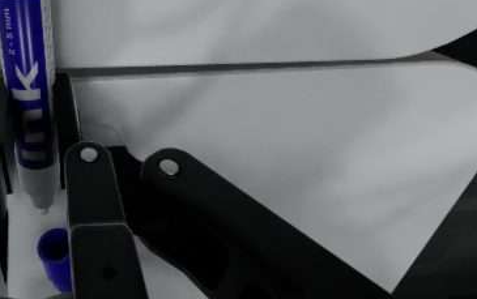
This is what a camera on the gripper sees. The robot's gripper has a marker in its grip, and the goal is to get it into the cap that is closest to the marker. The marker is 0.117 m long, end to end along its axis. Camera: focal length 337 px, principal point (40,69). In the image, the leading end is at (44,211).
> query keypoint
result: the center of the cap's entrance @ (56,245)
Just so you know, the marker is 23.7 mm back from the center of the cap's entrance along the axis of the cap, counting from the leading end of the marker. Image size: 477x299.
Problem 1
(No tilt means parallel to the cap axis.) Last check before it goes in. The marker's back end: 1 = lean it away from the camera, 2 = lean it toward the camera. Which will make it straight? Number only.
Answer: 1
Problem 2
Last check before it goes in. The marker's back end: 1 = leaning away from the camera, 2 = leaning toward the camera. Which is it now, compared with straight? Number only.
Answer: 2
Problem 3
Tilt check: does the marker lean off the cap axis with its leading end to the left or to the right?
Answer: left
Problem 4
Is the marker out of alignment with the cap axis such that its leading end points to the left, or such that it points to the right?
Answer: left
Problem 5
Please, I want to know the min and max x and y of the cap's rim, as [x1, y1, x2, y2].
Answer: [40, 231, 71, 260]
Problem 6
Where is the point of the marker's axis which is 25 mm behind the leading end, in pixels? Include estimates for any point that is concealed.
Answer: (39,168)
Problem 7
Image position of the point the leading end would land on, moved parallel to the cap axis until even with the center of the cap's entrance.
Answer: (55,245)
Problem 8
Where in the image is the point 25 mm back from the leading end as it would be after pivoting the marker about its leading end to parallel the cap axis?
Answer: (30,169)
